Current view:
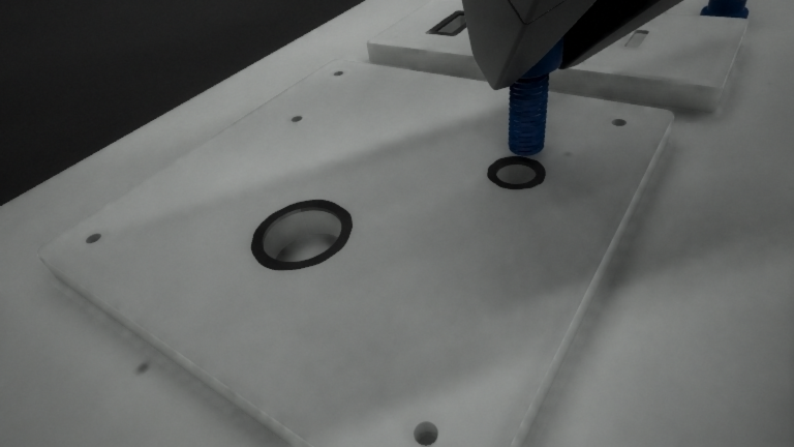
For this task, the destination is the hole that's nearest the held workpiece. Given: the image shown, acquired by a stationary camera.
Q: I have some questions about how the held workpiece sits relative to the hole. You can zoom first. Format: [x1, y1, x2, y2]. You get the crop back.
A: [430, 70, 590, 230]
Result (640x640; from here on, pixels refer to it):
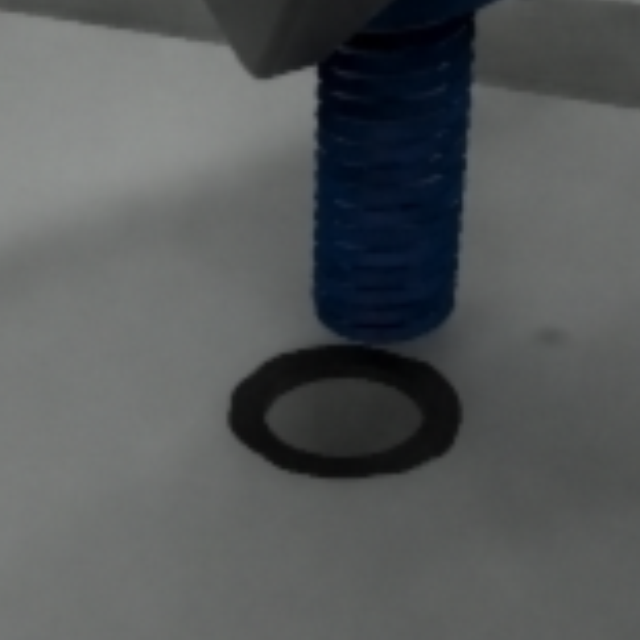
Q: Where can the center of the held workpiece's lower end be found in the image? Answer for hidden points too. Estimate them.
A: [382, 305]
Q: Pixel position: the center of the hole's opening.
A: [343, 409]
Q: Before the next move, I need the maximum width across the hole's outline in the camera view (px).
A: 162 px
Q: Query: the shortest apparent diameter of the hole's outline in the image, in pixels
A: 92 px
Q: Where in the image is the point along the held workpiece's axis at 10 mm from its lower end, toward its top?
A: [388, 152]
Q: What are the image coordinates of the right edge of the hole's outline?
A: [425, 410]
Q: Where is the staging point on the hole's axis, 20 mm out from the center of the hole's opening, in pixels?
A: [352, 78]
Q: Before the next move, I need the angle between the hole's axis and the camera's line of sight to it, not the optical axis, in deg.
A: 54.4 deg
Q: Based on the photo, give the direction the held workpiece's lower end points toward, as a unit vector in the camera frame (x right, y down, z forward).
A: [0.13, 0.75, 0.64]
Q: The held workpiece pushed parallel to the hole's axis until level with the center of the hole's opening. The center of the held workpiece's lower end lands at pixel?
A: [382, 312]
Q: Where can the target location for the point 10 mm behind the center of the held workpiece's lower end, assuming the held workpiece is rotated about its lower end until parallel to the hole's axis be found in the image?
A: [388, 152]
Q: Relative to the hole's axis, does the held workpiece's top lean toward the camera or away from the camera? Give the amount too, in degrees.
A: Away, 0.3 deg
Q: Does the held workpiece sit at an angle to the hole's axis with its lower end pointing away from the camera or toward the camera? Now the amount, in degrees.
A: Toward, 0.3 deg
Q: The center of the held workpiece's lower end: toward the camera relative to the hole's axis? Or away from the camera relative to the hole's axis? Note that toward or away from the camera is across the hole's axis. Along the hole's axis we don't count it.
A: Away
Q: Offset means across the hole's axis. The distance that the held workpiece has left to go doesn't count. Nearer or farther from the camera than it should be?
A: farther
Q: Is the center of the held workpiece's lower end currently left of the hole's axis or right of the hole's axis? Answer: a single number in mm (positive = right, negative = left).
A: 2
